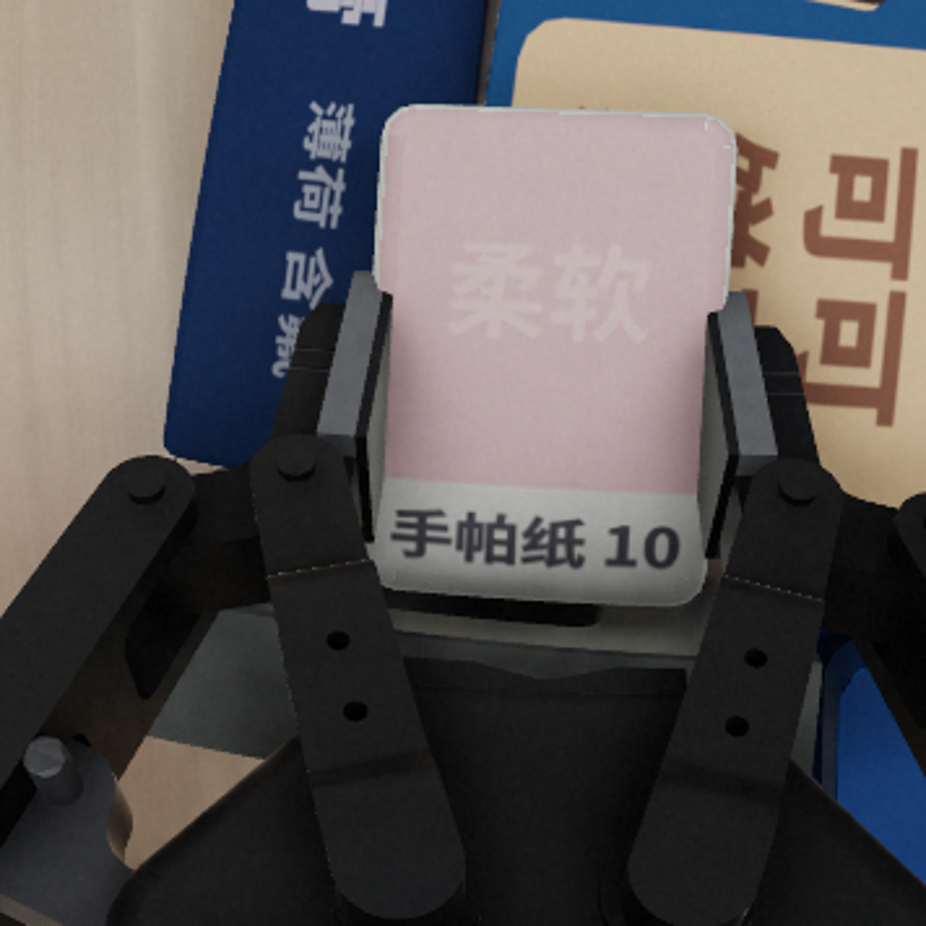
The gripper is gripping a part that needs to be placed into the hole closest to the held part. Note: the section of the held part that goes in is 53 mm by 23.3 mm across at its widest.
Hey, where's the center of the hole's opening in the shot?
[435, 594]

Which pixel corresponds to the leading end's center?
[530, 590]

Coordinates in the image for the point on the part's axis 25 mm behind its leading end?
[540, 436]

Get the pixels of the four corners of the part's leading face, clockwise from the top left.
[382, 565], [676, 584], [694, 611], [367, 591]

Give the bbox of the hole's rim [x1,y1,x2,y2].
[250, 561, 607, 628]

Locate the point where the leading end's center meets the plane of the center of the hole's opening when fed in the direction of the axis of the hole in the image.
[529, 607]

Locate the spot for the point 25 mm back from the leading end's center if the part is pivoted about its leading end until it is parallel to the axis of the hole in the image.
[539, 437]

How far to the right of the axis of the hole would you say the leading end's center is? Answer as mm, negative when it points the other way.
15

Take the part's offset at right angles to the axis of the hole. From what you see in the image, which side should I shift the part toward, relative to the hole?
The left

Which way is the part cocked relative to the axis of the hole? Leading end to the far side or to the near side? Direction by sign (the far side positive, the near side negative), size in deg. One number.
-1

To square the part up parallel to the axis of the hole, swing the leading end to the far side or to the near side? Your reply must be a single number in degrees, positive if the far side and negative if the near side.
1

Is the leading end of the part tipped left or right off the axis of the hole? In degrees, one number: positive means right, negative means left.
0

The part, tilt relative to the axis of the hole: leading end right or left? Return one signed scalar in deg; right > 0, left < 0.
0

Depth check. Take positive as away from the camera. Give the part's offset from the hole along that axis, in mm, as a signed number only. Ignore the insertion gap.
-4

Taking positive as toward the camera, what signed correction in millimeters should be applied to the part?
-4 mm

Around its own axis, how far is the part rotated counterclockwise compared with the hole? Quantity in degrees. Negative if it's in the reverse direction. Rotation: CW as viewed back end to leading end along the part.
7

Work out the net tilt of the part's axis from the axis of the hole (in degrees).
1
